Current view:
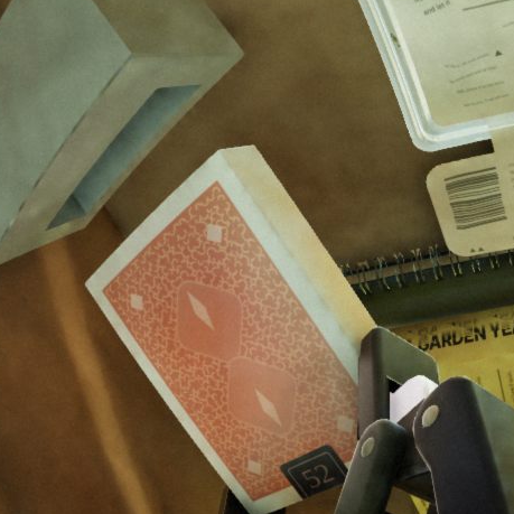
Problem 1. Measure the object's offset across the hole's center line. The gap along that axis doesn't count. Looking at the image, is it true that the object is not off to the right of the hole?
No

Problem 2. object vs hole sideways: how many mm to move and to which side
1.7 mm, left

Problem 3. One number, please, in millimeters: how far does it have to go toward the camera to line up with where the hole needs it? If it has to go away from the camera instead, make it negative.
-6.7 mm

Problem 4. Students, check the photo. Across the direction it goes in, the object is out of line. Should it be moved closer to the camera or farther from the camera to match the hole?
Farther

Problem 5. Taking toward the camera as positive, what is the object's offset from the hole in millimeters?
6.7 mm
